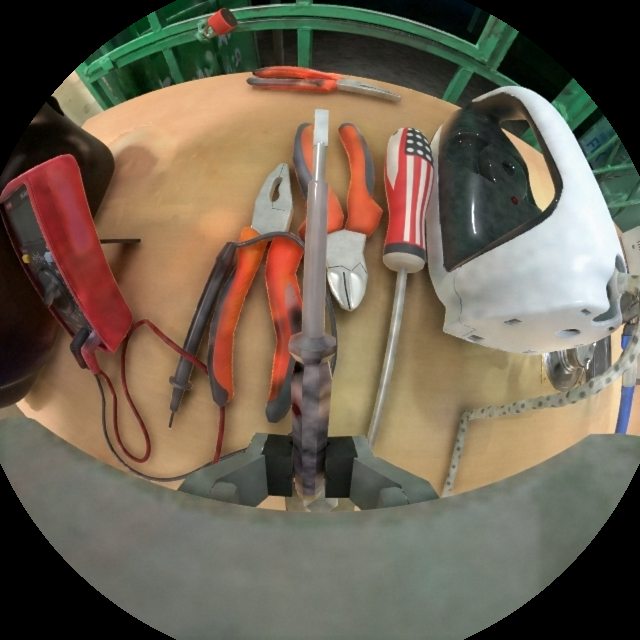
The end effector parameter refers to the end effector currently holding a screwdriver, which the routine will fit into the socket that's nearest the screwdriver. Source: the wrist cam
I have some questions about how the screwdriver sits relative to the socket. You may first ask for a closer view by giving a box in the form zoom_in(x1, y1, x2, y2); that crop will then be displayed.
zoom_in(230, 430, 370, 570)
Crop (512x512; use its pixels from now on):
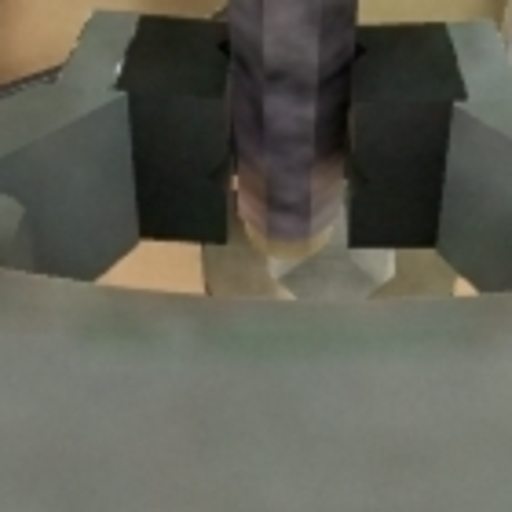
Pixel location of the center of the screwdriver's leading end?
(288, 228)
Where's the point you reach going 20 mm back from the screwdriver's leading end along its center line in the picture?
(290, 136)
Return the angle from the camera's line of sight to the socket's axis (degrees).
30
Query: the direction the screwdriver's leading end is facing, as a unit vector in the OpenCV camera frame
[-0.04, 0.95, 0.32]
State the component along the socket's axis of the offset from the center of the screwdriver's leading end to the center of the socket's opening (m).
0.011
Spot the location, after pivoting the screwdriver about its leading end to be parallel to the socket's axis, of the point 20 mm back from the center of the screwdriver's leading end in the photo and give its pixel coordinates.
(288, 133)
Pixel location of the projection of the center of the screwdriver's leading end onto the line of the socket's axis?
(333, 211)
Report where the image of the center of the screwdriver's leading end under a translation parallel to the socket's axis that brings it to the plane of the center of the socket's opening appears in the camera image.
(288, 269)
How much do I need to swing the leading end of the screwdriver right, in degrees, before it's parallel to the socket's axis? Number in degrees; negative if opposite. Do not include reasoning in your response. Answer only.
1
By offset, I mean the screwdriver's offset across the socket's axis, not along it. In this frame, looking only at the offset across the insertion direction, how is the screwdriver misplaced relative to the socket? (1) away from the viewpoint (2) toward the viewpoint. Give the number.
2
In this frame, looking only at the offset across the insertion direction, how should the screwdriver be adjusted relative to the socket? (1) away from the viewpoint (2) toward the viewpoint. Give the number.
1
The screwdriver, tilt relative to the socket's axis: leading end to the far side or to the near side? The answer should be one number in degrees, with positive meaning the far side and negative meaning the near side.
1
